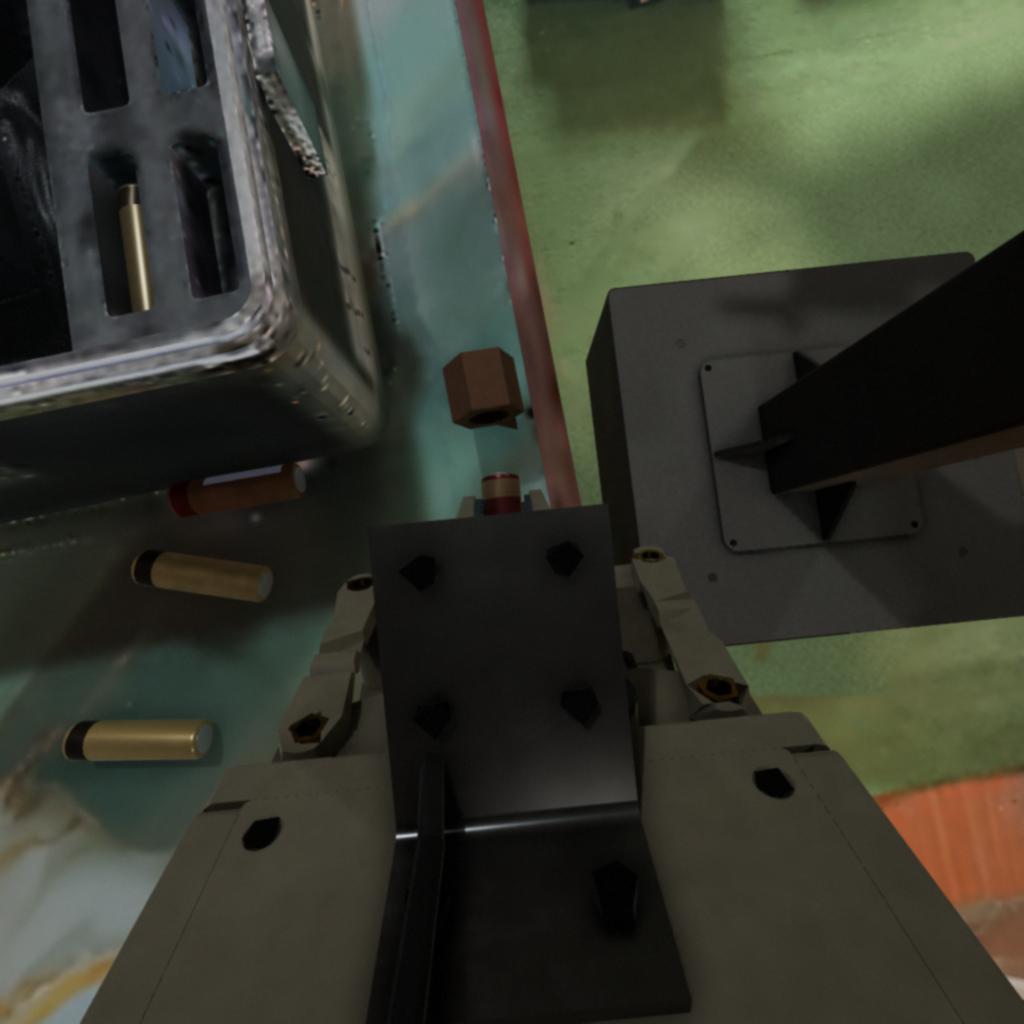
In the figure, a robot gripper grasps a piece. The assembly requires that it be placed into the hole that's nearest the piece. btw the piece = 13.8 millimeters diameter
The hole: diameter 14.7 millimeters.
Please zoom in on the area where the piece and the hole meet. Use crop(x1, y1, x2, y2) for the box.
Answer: crop(420, 370, 570, 520)
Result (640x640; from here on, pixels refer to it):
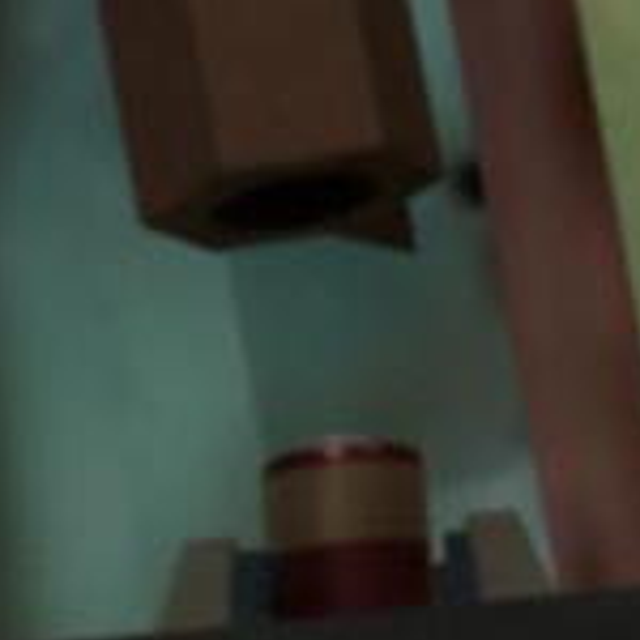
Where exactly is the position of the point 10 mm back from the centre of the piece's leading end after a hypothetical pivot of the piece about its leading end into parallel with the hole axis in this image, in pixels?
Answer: (361, 554)
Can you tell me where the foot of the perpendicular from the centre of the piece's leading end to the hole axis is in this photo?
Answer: (340, 432)
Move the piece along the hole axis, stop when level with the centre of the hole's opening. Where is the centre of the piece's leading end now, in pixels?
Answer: (294, 214)
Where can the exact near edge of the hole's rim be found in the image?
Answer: (289, 177)
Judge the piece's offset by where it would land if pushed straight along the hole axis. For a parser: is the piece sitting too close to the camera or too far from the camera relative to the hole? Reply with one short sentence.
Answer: It is too far from the camera.
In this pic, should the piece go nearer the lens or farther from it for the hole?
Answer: Nearer
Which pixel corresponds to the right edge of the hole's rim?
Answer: (381, 186)
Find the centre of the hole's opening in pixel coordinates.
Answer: (294, 203)
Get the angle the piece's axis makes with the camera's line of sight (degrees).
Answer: 80 degrees
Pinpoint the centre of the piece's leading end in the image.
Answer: (339, 439)
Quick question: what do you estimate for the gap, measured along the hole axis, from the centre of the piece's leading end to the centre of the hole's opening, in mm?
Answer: 20 mm
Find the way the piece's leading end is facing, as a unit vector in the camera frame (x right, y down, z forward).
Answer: [-0.09, -0.99, 0.09]
